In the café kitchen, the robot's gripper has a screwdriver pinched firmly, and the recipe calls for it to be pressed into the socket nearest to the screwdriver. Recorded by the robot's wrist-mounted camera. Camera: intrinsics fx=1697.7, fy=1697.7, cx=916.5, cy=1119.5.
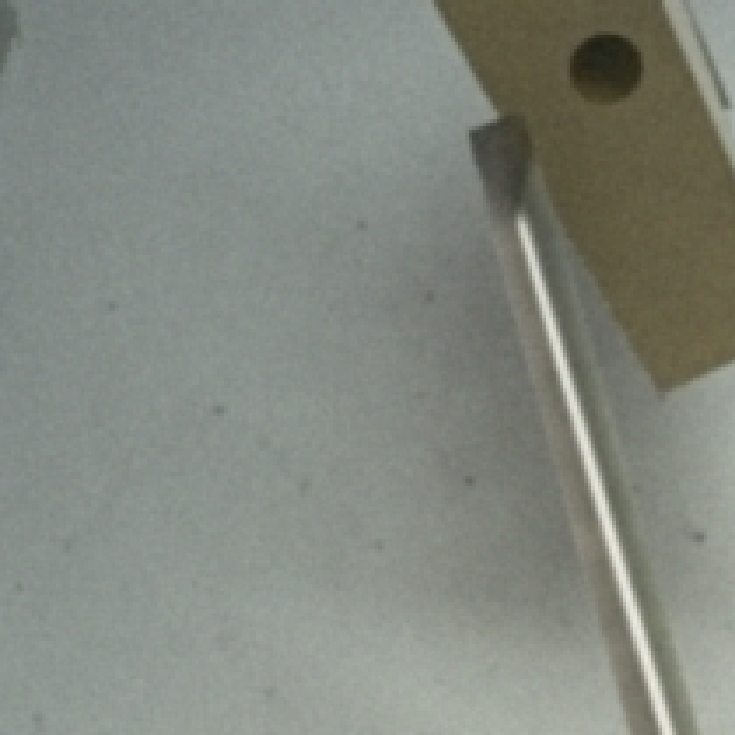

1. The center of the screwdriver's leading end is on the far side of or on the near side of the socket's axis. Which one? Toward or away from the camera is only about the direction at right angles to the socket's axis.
near side

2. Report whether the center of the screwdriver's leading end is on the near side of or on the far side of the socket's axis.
near side

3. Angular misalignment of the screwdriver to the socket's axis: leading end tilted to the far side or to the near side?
near side

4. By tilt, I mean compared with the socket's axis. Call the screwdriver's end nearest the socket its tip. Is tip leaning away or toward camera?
toward

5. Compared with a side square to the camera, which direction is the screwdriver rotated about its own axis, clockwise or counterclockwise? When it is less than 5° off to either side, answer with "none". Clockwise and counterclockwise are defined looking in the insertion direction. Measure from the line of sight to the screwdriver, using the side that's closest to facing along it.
counterclockwise
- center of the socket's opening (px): (606, 69)
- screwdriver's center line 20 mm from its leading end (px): (565, 375)
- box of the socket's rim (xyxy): [569, 33, 642, 104]
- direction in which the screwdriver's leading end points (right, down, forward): [-0.27, -0.96, 0.08]
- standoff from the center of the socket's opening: 6.1 mm
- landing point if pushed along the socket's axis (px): (478, 65)
